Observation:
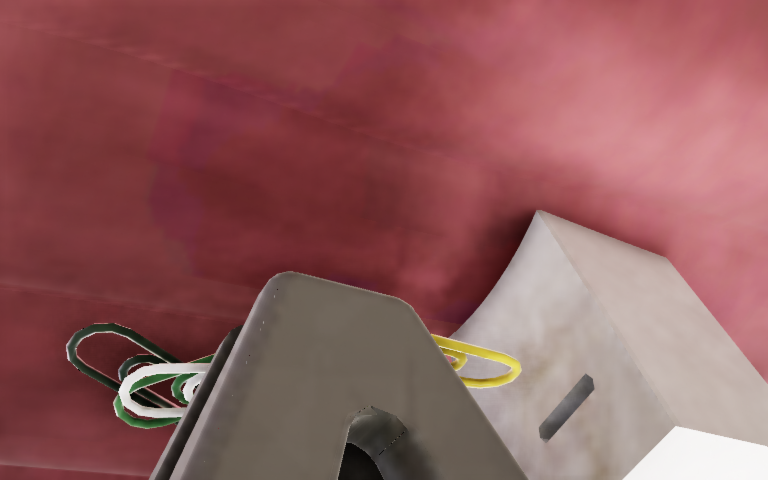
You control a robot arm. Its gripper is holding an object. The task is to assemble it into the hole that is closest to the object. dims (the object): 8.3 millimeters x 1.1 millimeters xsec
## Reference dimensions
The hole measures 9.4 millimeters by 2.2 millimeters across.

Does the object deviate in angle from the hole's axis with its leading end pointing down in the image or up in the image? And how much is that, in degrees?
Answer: down, 1 deg
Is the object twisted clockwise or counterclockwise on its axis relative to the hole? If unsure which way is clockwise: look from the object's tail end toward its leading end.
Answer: clockwise
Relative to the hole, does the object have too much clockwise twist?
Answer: Yes.
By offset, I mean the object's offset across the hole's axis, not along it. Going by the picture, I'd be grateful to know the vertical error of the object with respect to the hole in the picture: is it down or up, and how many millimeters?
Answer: Up, 2.0 mm
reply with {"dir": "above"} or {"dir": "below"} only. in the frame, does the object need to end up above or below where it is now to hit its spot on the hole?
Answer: {"dir": "below"}
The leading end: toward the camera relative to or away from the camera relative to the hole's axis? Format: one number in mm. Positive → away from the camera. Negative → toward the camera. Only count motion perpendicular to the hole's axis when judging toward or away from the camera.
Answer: 6.4
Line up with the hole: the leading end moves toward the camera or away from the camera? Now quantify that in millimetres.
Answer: toward, 6.4 mm
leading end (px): (513, 378)
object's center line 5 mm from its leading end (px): (476, 368)
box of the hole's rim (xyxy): [538, 374, 594, 442]
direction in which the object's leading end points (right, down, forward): [0.86, 0.27, 0.43]
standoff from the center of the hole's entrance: 2.2 mm
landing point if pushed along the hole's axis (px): (529, 381)
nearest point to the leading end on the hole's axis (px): (549, 405)
